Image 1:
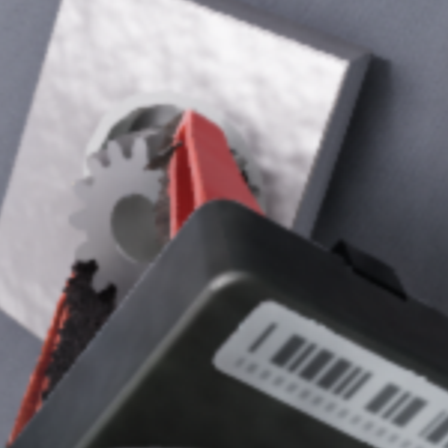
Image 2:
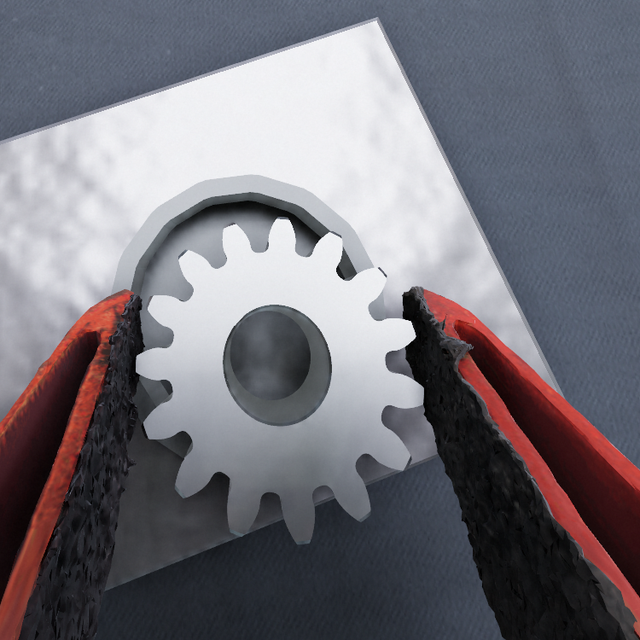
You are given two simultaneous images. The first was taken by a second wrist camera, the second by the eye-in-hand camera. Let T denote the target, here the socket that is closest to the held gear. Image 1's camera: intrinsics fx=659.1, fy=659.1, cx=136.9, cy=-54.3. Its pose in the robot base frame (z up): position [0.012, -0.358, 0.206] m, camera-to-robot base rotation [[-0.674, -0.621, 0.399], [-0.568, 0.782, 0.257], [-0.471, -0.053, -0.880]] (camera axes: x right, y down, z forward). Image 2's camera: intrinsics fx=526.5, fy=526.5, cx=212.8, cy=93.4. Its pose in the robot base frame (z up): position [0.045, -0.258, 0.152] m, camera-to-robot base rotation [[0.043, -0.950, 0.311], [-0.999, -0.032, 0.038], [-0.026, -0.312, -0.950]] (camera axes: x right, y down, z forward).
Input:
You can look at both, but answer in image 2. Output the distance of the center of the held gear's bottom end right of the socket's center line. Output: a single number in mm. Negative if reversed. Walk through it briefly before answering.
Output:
Leading end at (270, 354), socket at (246, 314)
Gap along the axis ≈ 3.0 mm
Pushed straight in, it lands at (268, 351)
Its miss has a component of 21.7 px right
Scale that way ≈ 5.07 px/mm
Offset = 21.7 / 5.07 = 4.3 mm
=> 4.3
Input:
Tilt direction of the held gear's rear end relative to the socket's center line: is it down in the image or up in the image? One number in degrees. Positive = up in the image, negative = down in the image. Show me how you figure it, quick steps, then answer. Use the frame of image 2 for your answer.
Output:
Leading end at (270, 354)
20 mm back along its center line: (275, 360)
If it were straight, that would be at (279, 374)
The difference has a component of 13.7 px up in the image
At about 7.2 px/mm, that's 13.7 / 7.2 = 1.9 mm
Its rear end leans asin(1.9 / 20) = 5° that way, so its leading end points down in the image
=> 5
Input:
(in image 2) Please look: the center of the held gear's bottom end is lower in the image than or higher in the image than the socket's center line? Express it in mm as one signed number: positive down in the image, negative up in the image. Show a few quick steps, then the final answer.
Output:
Leading end at (270, 354), socket at (246, 314)
Gap along the axis ≈ 3.0 mm
Pushed straight in, it lands at (268, 351)
Its miss has a component of 37.5 px down in the image
Scale that way ≈ 5.53 px/mm
Offset = 37.5 / 5.53 = 6.8 mm
=> 6.8
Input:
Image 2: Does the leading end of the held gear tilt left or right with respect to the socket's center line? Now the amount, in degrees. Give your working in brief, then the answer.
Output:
Leading end at (270, 354)
20 mm back along its center line: (275, 360)
If it were straight, that would be at (279, 374)
The difference has a component of 4.2 px left
At about 6.49 px/mm, that's 4.2 / 6.49 = 0.6 mm
Its rear end leans asin(0.6 / 20) = 2° that way, so its leading end points right
=> 2 degrees right
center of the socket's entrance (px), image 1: (167, 192)
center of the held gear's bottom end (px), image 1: (190, 202)
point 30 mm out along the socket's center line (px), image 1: (113, 227)
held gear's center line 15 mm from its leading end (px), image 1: (160, 217)
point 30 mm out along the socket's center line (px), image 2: (253, 331)
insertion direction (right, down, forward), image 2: [0.03, 0.31, 0.95]
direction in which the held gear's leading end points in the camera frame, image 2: [0.06, 0.40, 0.91]
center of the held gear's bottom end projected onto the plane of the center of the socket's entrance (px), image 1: (194, 199)
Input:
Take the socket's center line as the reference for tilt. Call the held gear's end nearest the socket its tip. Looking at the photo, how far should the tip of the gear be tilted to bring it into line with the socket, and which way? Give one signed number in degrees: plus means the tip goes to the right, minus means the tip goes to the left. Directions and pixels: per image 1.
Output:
-5°
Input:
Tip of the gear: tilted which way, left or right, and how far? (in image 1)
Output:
5° to the right
